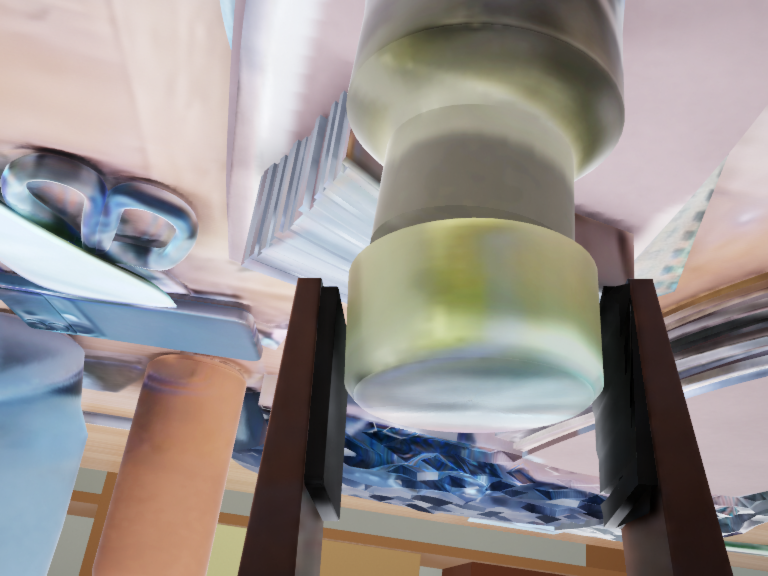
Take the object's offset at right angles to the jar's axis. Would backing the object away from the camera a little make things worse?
Yes

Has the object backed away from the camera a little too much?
Yes

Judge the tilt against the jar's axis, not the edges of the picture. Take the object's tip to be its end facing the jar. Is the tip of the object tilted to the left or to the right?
The tip is tilted to the left.

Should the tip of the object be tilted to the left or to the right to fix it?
The tip should be tilted to the right.
